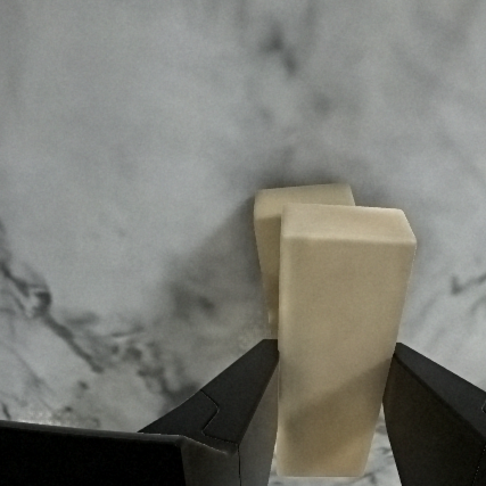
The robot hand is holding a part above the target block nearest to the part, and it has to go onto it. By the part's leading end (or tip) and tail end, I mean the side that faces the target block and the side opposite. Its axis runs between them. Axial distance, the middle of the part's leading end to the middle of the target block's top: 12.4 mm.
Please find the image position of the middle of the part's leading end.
(329,344)
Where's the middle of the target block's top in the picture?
(314,331)
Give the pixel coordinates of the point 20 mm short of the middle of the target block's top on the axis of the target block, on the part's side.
(318,386)
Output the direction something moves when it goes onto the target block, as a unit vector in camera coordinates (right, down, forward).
[-0.04, -0.68, 0.73]
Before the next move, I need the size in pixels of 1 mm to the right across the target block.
3.6
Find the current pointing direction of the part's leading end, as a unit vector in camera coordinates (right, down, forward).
[-0.02, -0.63, 0.77]
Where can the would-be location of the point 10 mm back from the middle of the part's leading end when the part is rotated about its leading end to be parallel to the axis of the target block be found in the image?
(332,374)
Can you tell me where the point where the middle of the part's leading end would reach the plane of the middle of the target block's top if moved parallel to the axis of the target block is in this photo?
(325,312)
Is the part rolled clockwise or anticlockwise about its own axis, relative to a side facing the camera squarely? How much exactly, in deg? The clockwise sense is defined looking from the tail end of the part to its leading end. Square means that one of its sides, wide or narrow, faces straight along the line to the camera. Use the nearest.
Clockwise, 9°
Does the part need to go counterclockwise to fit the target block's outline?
Yes
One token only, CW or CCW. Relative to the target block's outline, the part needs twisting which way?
CCW
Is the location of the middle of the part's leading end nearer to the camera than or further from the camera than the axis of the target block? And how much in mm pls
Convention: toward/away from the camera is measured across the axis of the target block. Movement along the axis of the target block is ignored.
Nearer, 7 mm
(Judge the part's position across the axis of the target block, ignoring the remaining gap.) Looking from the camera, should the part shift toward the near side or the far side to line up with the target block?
Far side
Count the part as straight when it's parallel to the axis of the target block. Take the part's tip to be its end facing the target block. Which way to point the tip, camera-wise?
Toward the camera.
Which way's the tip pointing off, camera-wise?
Away from the camera.
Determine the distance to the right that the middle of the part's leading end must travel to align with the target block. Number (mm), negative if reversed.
-4
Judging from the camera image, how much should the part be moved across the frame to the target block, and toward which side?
4 mm toward the left
